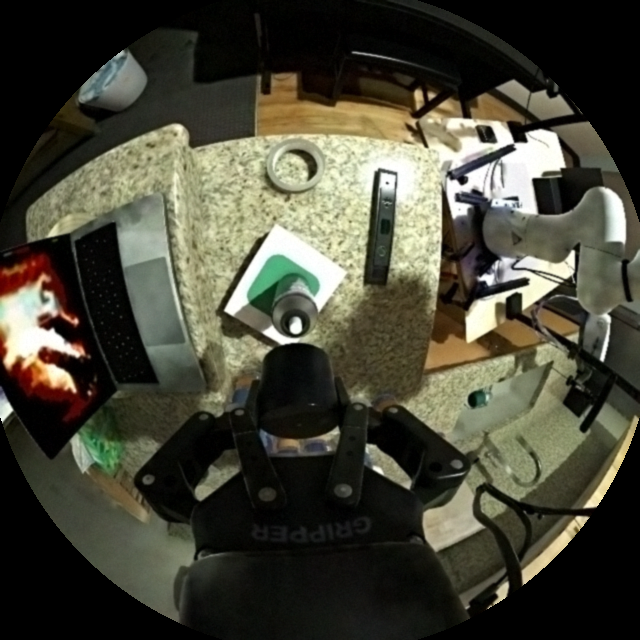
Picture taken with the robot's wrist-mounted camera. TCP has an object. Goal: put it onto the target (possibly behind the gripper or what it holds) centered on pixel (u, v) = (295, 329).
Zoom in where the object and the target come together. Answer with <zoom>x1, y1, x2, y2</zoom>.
<zoom>220, 290, 350, 420</zoom>
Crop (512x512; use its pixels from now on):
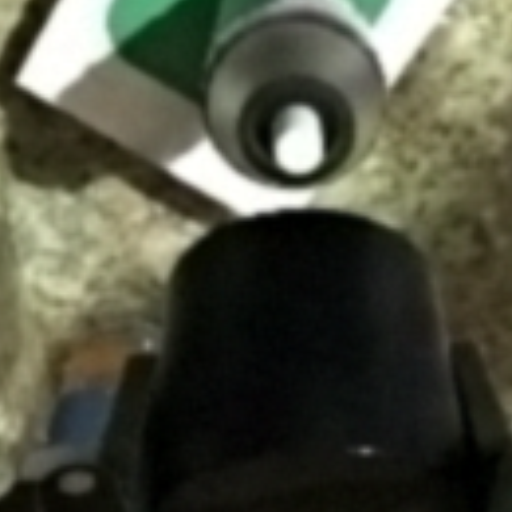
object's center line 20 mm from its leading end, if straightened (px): [305, 368]

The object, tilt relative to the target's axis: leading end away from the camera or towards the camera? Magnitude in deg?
17 degrees towards

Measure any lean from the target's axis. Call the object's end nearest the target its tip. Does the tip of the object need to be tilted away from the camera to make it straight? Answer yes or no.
yes
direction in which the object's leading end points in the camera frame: [-0.09, -0.63, 0.77]
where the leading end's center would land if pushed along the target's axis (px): [295, 182]
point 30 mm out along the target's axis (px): [301, 212]

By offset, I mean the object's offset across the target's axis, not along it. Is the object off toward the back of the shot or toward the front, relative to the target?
Toward the back

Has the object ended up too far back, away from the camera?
Yes
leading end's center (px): [301, 304]
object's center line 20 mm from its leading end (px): [305, 392]
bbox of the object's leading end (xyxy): [165, 206, 437, 381]
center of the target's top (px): [297, 153]

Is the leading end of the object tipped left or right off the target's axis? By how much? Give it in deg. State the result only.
1 degree right

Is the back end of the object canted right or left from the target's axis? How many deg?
1 degree left
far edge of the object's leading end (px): [308, 381]
